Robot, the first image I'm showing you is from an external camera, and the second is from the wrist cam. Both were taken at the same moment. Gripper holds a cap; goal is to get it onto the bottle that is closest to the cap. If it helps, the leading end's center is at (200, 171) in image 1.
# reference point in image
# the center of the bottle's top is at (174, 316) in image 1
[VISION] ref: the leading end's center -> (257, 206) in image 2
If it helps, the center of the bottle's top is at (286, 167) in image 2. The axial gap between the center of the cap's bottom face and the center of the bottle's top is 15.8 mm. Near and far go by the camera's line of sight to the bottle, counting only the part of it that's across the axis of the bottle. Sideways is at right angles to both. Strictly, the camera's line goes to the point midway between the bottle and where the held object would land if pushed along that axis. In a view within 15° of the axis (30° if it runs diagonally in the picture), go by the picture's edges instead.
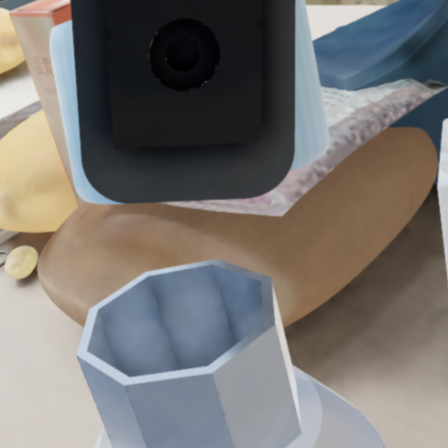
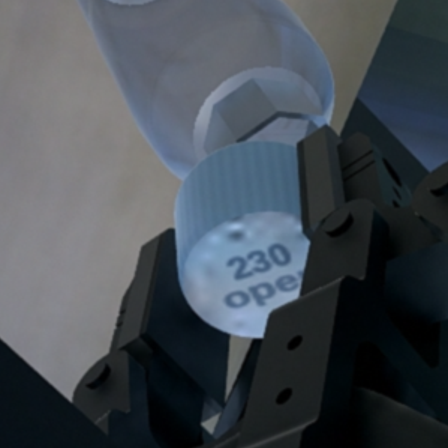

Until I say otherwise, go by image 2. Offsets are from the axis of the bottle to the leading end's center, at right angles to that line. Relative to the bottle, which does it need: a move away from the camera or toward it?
away
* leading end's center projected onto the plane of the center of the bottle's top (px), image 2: (235, 170)
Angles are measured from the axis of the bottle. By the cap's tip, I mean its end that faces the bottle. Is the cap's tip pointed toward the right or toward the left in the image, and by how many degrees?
Toward the right, 14.6°
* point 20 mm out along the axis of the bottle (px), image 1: (133, 186)
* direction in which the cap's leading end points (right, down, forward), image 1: [0.21, 0.95, 0.22]
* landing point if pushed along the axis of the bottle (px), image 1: (226, 269)
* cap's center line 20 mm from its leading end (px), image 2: (265, 269)
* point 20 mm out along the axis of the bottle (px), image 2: (318, 212)
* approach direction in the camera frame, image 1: [0.30, 0.85, 0.43]
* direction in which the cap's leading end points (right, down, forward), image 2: [-0.12, -0.58, 0.81]
